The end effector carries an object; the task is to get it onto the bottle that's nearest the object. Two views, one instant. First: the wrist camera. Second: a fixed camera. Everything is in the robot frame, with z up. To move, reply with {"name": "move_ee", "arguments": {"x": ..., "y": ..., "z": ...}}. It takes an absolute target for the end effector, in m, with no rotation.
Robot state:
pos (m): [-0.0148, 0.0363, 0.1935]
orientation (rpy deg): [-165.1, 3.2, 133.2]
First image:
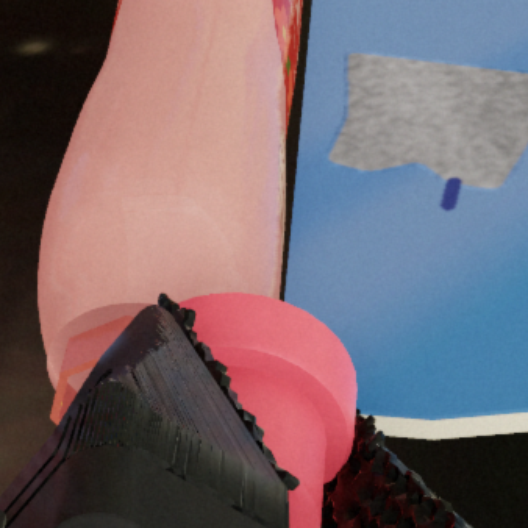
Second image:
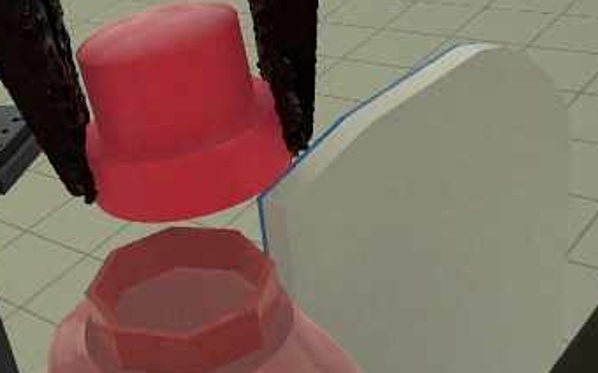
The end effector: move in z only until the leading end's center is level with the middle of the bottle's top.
{"name": "move_ee", "arguments": {"x": -0.0148, "y": 0.0363, "z": 0.1876}}
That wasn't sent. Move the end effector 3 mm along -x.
{"name": "move_ee", "arguments": {"x": -0.0178, "y": 0.0363, "z": 0.1935}}
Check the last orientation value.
[-165.1, 3.2, 133.2]
